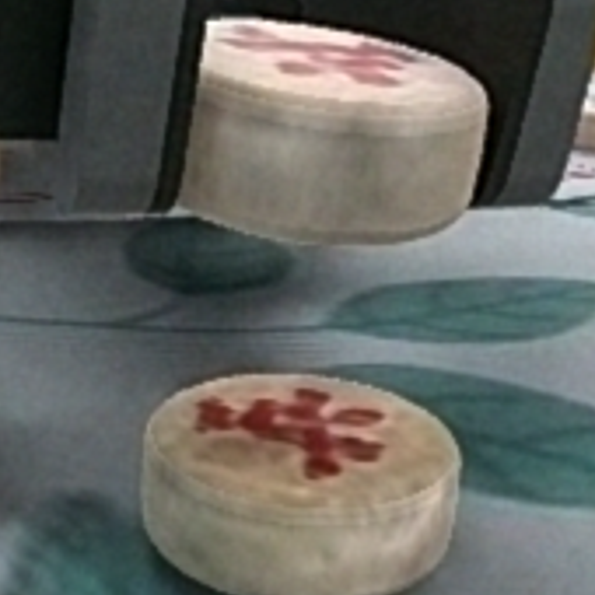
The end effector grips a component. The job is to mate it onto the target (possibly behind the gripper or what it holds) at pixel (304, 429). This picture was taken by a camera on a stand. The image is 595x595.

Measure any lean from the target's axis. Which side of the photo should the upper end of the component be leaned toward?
The left.
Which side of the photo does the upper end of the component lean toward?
The right.
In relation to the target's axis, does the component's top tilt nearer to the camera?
Yes
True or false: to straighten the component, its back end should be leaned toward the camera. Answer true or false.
false
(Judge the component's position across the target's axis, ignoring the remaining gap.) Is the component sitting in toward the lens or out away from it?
in
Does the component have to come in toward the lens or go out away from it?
out
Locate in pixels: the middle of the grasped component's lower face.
(298, 184)
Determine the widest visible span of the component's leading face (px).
340
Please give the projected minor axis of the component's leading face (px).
115
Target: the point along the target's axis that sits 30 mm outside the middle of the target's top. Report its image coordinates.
(340, 48)
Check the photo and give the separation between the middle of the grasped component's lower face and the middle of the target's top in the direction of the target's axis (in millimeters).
20.0
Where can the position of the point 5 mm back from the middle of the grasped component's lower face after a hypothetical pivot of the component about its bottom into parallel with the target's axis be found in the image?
(305, 116)
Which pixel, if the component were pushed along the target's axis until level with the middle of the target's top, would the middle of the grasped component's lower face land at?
(277, 432)
